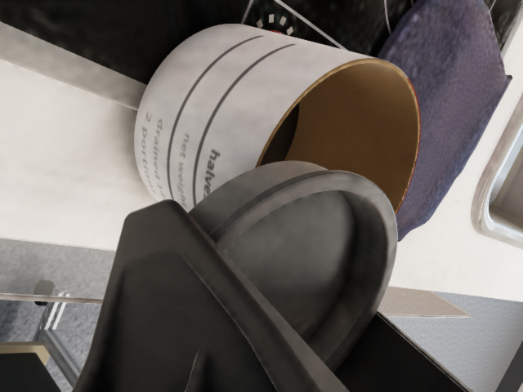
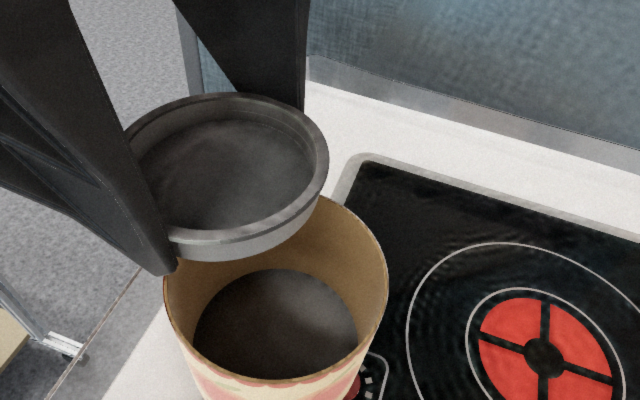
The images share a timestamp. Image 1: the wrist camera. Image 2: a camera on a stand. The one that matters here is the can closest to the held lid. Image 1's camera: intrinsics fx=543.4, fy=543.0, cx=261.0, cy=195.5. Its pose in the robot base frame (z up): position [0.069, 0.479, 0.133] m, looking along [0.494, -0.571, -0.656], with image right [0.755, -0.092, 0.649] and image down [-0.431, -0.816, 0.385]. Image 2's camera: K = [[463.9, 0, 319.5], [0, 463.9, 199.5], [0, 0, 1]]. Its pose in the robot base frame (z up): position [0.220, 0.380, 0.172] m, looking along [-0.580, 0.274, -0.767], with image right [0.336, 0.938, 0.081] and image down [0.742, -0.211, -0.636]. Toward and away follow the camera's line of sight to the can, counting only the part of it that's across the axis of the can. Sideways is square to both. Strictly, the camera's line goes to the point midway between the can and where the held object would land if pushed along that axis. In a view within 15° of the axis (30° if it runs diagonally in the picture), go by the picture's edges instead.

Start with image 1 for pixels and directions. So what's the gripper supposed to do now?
Tilt the held lid's tail end 3.7° toward the top of the picture, pivoting on its leading end. Move the held lid 30.8 mm toward the top of the picture and 14.9 mm away from the viewer. Then push it straight in.
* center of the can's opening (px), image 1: (341, 185)
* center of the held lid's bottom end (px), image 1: (255, 283)
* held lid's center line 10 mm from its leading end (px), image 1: (283, 309)
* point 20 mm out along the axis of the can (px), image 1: (406, 218)
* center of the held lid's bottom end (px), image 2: (224, 183)
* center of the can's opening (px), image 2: (278, 271)
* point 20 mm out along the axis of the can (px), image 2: (279, 230)
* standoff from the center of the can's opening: 4.3 mm
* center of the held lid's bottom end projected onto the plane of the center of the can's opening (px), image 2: (225, 192)
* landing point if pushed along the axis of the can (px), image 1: (243, 274)
